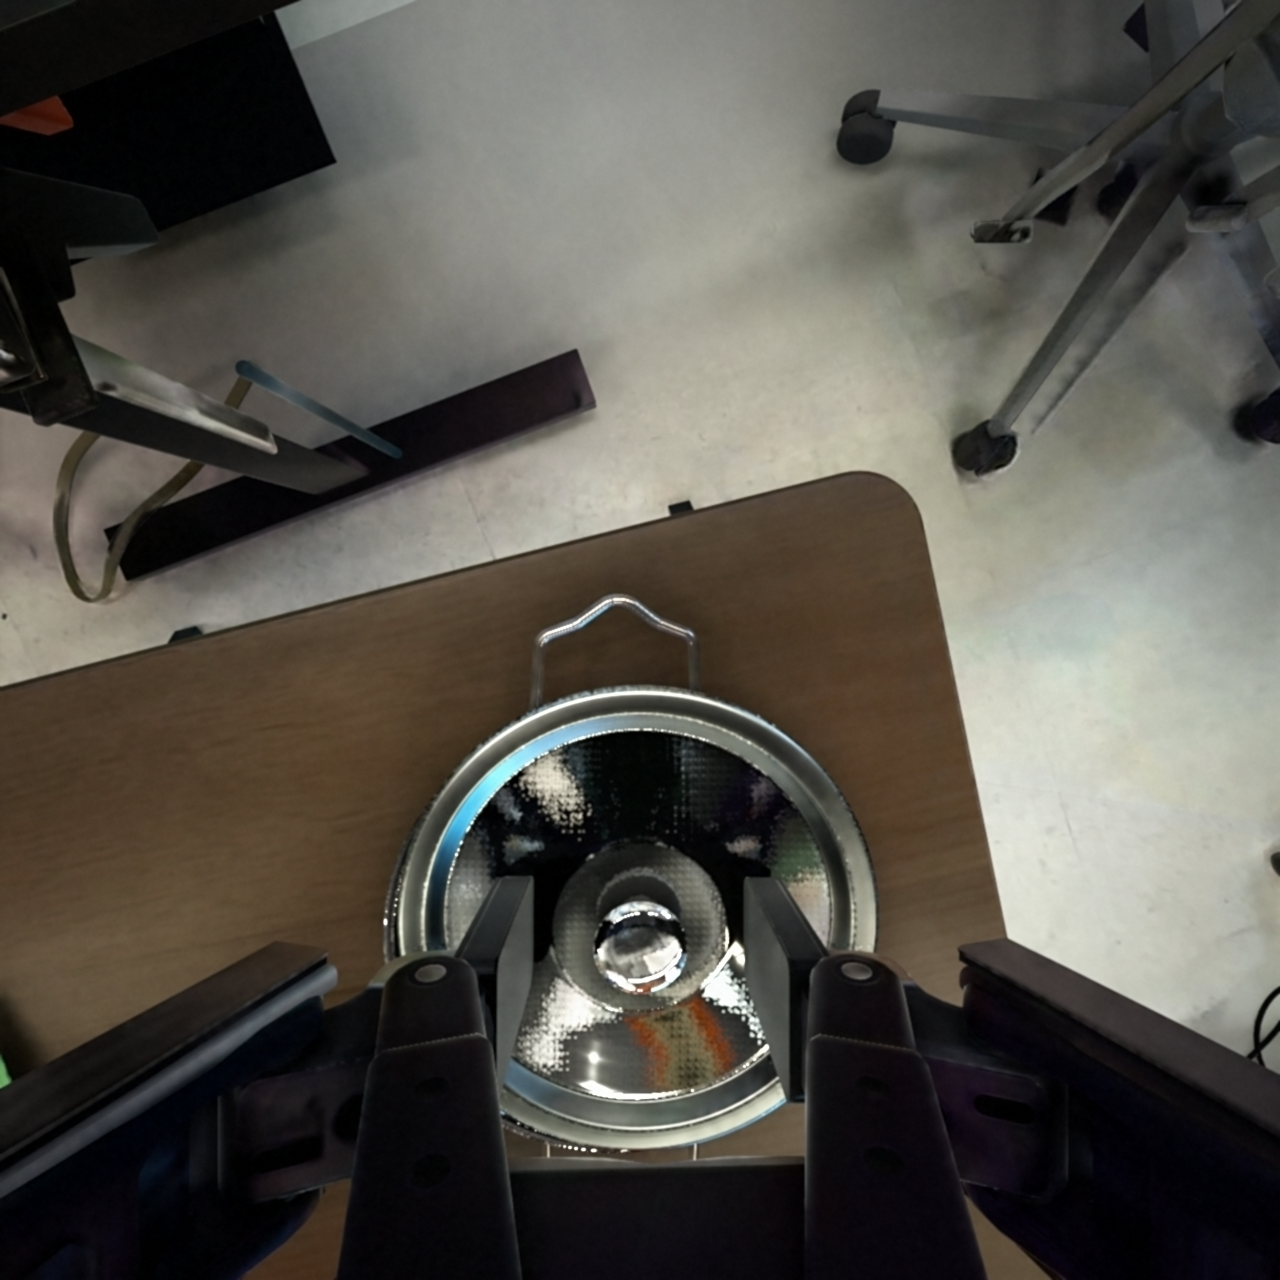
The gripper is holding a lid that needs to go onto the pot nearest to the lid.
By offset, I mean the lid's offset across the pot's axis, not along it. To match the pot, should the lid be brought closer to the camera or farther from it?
Farther

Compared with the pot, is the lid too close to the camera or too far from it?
Too close

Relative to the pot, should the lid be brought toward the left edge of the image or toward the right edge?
It should be brought toward the left edge.

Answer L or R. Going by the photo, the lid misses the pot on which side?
R
